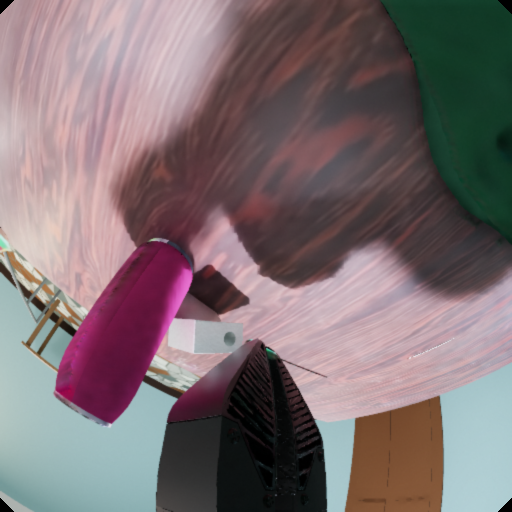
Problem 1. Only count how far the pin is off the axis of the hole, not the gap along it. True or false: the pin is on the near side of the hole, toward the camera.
True
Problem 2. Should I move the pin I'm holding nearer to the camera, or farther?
I should move it farther.
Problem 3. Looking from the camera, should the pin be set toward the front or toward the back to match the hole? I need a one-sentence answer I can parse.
It should be set toward the back.
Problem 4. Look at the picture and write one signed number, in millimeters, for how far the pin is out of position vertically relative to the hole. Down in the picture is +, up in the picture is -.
+2.1 mm
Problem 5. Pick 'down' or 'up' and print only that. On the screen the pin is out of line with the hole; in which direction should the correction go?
up
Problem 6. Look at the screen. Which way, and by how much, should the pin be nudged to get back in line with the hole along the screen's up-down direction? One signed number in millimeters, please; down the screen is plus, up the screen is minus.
-2.1 mm
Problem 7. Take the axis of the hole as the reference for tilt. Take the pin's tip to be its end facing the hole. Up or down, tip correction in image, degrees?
Down 11°
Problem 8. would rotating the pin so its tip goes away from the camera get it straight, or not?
no
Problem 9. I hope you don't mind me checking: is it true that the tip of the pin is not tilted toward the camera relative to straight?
Yes
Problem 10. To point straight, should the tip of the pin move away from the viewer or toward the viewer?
toward
